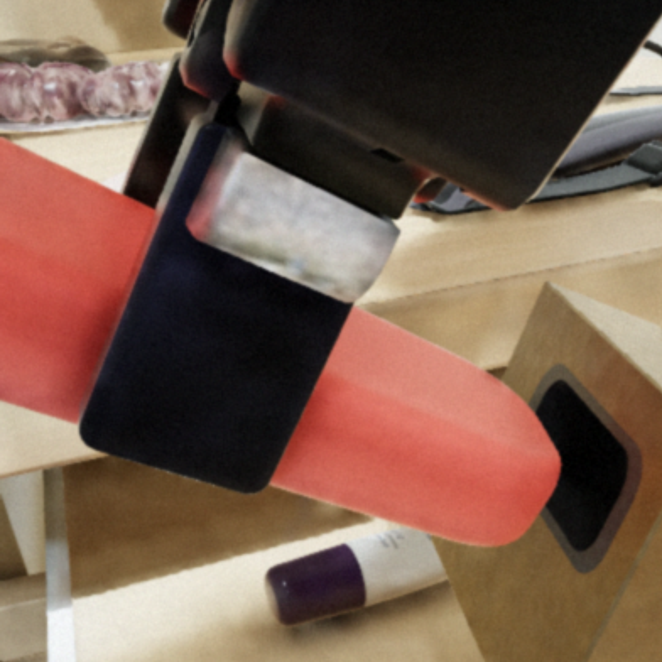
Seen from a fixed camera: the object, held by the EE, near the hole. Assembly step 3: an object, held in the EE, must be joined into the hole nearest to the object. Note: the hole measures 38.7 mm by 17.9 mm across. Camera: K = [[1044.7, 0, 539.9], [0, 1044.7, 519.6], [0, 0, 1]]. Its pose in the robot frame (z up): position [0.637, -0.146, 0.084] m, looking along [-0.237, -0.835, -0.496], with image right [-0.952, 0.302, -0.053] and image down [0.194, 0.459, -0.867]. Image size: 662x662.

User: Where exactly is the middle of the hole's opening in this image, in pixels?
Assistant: x=568, y=459
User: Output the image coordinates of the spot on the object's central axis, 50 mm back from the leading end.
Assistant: x=230, y=352
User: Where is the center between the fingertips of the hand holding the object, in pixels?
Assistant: x=161, y=387
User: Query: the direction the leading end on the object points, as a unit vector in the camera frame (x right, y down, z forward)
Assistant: [0.80, 0.30, 0.52]
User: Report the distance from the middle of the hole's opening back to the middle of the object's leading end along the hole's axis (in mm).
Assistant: 6.7 mm
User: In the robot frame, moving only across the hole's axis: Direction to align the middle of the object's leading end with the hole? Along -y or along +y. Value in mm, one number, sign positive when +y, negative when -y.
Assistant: -3.2
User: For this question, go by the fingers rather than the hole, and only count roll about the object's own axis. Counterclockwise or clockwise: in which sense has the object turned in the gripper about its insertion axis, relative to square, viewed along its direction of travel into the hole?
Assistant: Clockwise
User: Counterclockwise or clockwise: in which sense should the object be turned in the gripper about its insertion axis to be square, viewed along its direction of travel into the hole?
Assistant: Counterclockwise
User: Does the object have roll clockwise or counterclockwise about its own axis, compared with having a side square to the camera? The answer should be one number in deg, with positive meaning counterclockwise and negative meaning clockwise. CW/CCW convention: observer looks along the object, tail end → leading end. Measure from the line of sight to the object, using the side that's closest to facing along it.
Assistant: -23
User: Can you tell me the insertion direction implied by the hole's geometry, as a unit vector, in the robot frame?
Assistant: [-0.88, 0.00, -0.48]
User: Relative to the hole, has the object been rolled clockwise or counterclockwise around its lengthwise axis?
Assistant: clockwise
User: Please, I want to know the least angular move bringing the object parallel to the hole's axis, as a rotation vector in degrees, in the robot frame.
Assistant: [2, 6, -3]
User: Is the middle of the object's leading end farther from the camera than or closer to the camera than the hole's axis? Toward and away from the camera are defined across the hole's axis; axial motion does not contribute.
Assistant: closer
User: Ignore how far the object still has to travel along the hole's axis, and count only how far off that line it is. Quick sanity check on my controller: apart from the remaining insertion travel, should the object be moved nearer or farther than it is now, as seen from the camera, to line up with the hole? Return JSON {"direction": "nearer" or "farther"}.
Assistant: {"direction": "farther"}
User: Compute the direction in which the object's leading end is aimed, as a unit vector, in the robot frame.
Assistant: [-0.83, -0.06, -0.56]
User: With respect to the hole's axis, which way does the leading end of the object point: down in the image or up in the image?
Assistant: down
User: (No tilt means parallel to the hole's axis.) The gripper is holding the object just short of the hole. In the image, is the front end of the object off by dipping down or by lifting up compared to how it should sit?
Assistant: down
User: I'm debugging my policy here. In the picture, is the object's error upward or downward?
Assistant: Downward
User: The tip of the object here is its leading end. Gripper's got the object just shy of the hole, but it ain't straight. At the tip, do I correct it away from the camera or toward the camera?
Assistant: Toward
